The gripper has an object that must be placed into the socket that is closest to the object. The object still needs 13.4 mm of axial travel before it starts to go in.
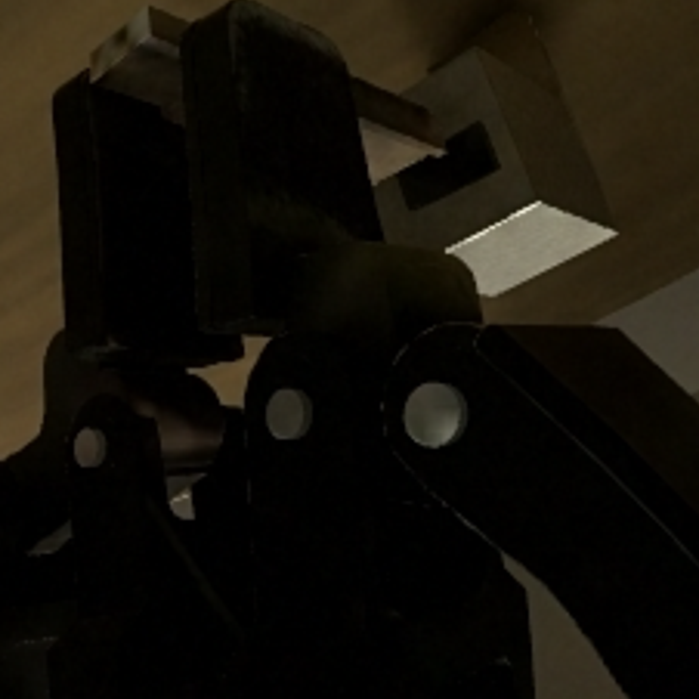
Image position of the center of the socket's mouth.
[446, 169]
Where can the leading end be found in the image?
[404, 152]
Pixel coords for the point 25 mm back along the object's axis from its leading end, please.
[290, 109]
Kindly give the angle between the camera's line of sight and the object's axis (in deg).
40
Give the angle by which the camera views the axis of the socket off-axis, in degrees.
31
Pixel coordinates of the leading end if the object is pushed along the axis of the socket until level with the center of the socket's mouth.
[446, 168]
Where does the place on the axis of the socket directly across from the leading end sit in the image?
[404, 153]
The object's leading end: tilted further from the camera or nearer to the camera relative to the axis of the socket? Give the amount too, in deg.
7 degrees nearer
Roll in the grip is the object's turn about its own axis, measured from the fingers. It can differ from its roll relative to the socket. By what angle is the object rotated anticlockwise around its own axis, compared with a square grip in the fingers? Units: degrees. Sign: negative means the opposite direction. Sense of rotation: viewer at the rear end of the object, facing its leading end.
1
